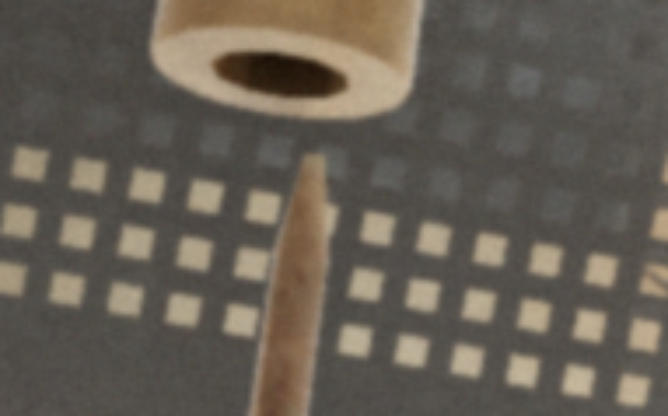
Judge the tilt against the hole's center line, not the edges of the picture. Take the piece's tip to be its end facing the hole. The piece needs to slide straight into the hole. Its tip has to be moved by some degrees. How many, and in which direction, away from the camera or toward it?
7 degrees, toward the camera.

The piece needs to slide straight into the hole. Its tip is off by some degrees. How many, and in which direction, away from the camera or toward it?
7 degrees, away from the camera.

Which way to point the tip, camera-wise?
Toward the camera.

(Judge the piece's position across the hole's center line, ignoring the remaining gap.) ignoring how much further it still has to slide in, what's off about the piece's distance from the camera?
it's too far

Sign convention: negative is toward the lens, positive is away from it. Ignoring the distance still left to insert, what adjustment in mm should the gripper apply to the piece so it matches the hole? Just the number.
-12

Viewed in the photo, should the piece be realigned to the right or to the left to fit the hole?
Left
